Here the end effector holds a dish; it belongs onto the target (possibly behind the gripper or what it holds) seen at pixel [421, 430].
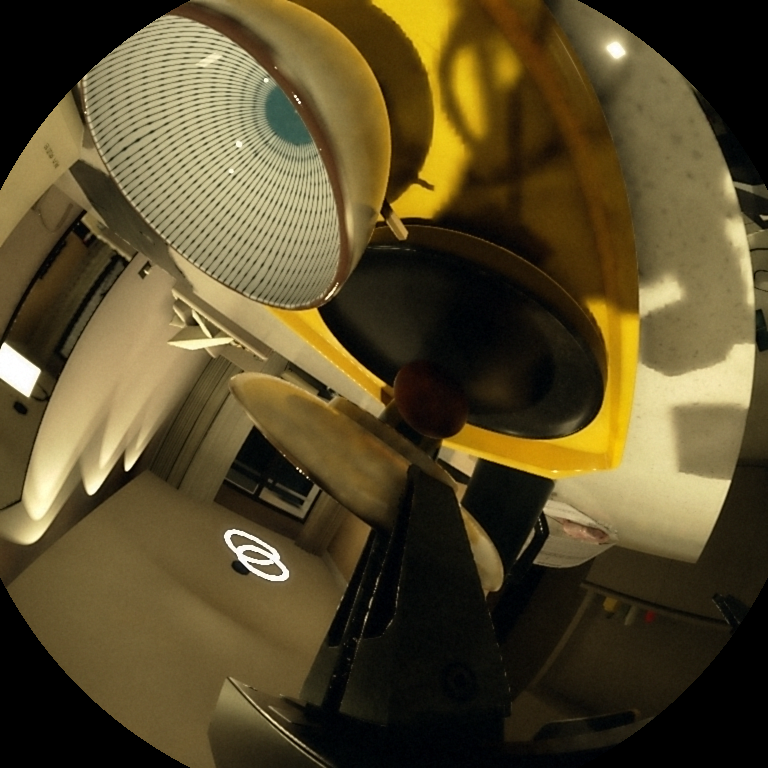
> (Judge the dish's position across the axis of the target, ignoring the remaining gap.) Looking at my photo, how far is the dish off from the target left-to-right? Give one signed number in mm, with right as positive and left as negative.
-9 mm

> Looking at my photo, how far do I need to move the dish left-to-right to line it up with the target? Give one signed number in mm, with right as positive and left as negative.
+9 mm

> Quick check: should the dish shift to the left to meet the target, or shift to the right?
It should shift to the right.

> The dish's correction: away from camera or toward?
Away from the camera.

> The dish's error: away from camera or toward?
Toward the camera.

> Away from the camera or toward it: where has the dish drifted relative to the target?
Toward it

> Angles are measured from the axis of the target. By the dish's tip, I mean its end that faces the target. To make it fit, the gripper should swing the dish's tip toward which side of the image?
Left
